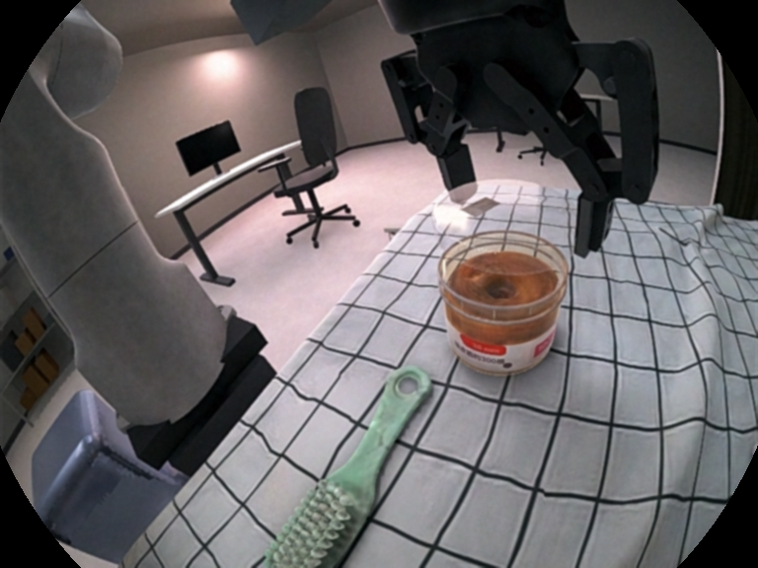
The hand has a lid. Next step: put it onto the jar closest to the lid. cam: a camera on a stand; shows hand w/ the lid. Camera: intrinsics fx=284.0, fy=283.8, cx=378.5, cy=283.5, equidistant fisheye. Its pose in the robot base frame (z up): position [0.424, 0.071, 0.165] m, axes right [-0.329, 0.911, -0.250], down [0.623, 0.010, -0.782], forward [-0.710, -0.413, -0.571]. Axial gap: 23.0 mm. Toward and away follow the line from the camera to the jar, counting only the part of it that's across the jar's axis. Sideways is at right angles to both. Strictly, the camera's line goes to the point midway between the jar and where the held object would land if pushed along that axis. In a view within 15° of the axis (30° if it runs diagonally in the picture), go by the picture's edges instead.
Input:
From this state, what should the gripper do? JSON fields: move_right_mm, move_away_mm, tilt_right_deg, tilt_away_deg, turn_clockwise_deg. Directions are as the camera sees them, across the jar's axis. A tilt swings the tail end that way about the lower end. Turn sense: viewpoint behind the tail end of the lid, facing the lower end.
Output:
{"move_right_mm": -2.9, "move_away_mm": -2.4, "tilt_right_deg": -3, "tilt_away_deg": 5, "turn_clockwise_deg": 0}
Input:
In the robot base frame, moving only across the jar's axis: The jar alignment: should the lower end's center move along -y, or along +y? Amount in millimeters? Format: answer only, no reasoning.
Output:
-y, 2.9 mm
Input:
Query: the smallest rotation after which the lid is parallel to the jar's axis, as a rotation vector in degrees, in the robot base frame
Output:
[3, -5, 0]
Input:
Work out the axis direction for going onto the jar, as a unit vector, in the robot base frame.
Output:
[0.00, 0.00, -1.00]
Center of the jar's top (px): (502,261)
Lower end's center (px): (506,226)
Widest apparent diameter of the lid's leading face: 144 px
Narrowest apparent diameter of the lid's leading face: 80 px
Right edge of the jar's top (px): (568,262)
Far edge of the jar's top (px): (502,229)
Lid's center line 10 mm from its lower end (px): (507,210)
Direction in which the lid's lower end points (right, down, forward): [0.23, 0.73, 0.65]
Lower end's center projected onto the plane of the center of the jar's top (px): (507,259)
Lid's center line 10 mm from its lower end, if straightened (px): (506,210)
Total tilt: 5 deg
